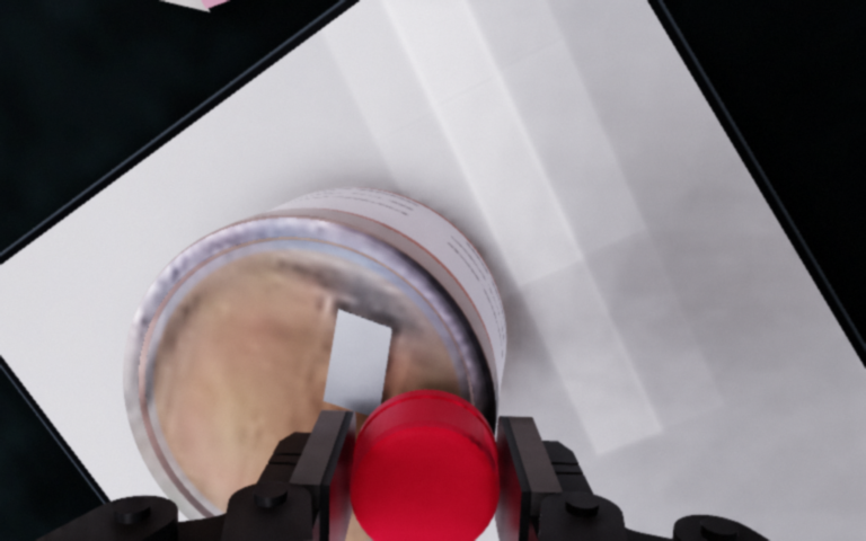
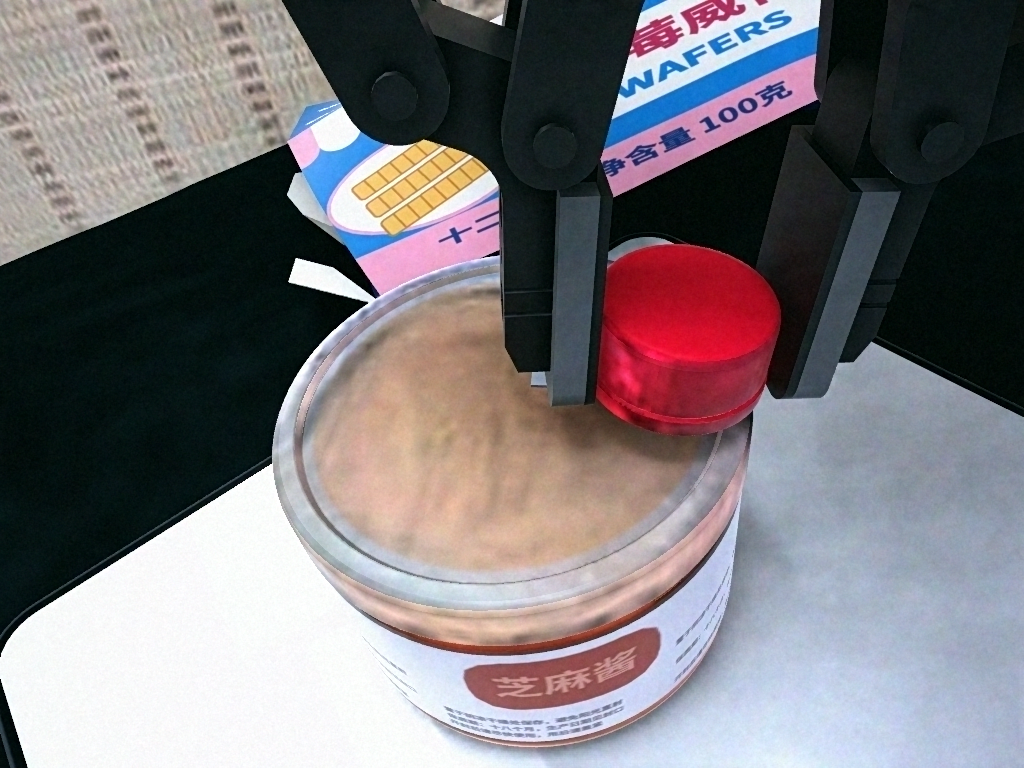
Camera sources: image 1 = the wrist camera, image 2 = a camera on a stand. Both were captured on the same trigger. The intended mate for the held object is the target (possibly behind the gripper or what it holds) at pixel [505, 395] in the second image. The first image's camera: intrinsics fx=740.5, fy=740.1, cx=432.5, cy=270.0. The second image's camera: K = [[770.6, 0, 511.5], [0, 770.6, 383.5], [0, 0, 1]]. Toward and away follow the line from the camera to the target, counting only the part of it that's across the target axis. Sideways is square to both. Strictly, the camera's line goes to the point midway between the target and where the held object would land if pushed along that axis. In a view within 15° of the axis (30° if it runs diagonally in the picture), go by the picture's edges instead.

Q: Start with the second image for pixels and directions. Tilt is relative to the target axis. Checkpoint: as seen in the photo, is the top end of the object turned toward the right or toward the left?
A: right

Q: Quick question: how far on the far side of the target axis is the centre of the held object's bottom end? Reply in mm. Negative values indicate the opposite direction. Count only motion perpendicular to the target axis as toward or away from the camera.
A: -4

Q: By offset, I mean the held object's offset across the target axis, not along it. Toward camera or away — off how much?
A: 4 mm toward the camera.

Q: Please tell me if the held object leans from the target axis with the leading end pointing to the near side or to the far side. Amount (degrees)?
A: 0°
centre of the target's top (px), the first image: (302, 406)
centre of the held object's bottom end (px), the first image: (425, 456)
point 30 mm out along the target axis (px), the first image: (249, 474)
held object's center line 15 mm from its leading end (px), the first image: (424, 495)
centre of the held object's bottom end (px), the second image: (672, 367)
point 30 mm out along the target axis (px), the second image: (476, 261)
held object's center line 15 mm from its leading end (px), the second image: (687, 296)
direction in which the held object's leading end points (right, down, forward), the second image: [0.00, 0.71, 0.71]
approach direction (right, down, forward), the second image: [0.14, 0.70, 0.70]
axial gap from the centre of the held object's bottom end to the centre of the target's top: 7 mm
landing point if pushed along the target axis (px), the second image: (672, 394)
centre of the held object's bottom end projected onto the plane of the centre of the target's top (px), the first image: (430, 442)

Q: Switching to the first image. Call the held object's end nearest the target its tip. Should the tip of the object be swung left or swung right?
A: It should be swung right.
